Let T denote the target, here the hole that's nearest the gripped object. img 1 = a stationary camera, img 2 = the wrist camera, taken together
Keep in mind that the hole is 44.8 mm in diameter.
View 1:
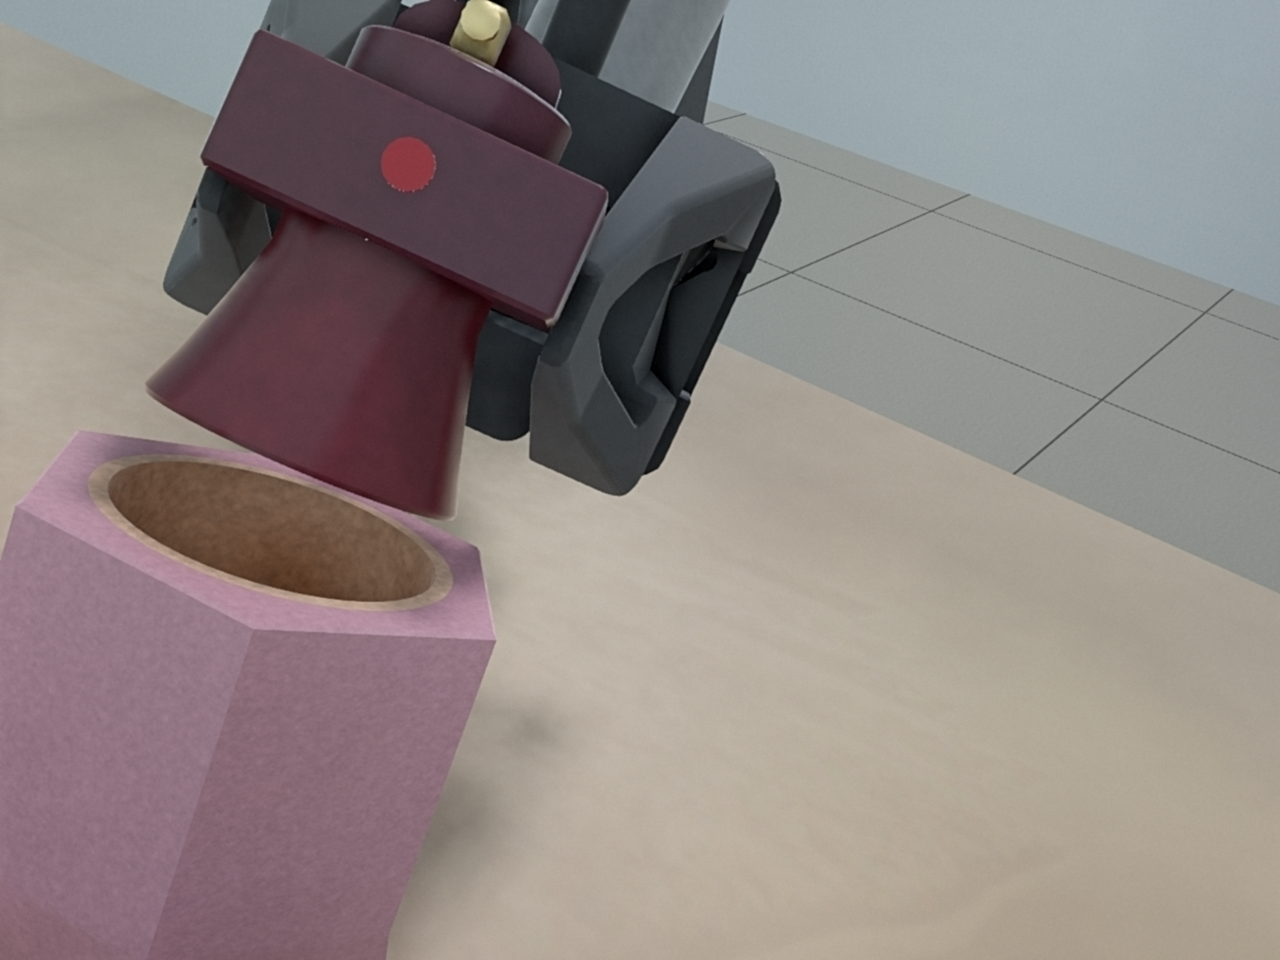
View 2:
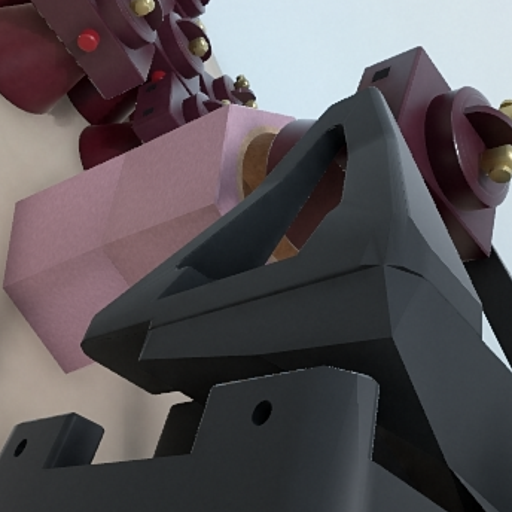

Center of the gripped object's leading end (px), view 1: (303, 453)
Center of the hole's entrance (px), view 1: (277, 527)
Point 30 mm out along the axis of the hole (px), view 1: (344, 320)
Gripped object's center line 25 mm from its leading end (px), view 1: (379, 283)
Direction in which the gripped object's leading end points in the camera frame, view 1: [-0.41, 0.91, 0.03]
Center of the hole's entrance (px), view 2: (289, 200)
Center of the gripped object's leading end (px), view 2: (318, 189)
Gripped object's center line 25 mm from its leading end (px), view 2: (385, 171)
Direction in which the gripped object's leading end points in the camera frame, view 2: [-0.76, 0.20, 0.62]
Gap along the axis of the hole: 11.0 mm
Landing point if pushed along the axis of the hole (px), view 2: (288, 200)
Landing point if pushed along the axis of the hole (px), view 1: (279, 528)

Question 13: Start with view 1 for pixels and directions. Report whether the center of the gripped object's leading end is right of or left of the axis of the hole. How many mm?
0.2 mm right

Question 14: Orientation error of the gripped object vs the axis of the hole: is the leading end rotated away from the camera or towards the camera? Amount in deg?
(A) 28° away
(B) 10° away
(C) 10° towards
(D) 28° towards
C

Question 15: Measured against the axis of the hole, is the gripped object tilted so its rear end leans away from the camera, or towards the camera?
Away

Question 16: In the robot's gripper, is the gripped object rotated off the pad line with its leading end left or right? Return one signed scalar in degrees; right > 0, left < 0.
0

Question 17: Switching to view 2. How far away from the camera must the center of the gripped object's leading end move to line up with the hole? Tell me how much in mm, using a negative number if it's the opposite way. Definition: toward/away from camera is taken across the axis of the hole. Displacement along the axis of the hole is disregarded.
0.1
